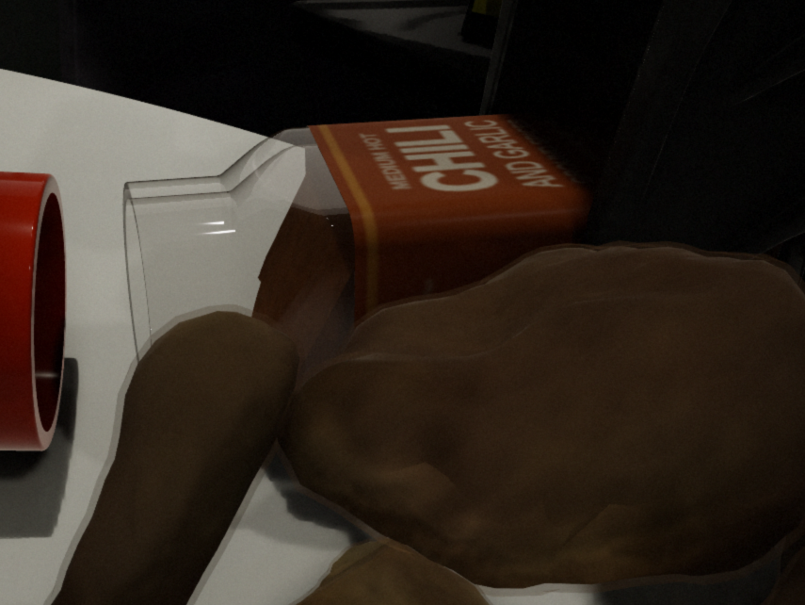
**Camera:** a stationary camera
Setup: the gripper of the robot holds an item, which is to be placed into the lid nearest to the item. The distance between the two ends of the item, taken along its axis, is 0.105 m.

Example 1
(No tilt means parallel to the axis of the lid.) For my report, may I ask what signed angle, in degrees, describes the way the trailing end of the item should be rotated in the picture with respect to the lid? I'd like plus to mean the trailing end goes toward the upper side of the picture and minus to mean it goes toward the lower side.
-7°
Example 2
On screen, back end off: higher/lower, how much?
Higher, 7°
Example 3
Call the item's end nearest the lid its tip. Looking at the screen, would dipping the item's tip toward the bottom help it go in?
No
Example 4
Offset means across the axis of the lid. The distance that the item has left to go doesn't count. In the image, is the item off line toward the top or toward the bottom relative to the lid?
Toward the top
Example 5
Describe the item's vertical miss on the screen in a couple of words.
Too far up
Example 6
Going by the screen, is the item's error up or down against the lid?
The error is up on the screen.
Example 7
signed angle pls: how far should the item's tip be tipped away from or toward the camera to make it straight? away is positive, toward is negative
-3°
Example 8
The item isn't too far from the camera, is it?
No, it isn't.
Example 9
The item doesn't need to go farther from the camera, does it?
Yes, it does.
